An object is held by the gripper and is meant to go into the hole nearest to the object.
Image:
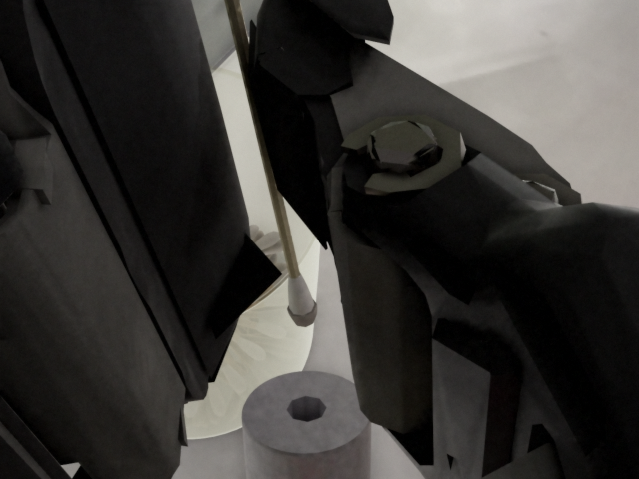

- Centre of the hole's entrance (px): (306, 408)
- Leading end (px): (305, 323)
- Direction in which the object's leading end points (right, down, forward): [0.14, 0.76, 0.64]
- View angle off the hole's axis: 52°
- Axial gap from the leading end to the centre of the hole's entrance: 24.0 mm
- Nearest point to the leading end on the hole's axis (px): (303, 312)
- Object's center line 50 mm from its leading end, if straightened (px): (297, 61)
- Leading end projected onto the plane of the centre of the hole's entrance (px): (308, 421)
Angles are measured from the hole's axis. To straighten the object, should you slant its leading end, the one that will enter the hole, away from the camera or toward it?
toward
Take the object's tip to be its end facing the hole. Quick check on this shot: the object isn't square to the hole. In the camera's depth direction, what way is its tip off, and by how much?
Away from the camera, 15°
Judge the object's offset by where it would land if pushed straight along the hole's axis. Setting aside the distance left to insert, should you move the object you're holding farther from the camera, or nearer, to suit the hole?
Farther
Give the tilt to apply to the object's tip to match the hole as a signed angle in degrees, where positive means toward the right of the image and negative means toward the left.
-8°
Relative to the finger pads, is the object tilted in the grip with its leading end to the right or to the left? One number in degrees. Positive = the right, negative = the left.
0
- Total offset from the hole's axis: 4.2 mm
